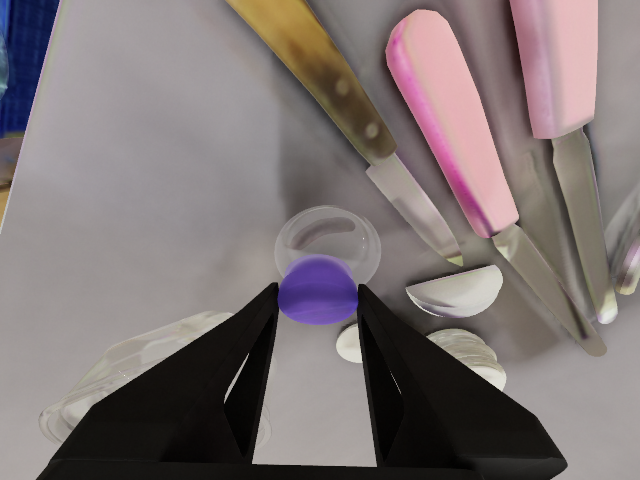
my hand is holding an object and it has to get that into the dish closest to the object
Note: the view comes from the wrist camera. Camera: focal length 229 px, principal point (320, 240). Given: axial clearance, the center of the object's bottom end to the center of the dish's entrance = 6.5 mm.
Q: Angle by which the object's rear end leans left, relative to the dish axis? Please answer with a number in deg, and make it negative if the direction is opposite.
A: 2
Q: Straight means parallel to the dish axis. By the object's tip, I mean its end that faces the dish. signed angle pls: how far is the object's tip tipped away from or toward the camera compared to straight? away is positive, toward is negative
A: -17°
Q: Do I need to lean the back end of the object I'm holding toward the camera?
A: Yes.
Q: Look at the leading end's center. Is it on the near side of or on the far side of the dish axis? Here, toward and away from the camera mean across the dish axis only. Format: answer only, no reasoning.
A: Far side
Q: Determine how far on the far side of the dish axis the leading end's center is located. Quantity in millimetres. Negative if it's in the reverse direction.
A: 9.5
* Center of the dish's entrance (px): (327, 256)
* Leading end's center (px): (318, 277)
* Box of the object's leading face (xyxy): [284, 254, 352, 295]
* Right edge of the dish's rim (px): (378, 253)
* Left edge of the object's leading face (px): (285, 277)
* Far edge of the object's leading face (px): (320, 296)
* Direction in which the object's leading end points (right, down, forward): [0.02, -0.68, 0.73]
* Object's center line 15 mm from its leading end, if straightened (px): (318, 294)
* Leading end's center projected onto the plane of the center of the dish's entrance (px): (318, 270)
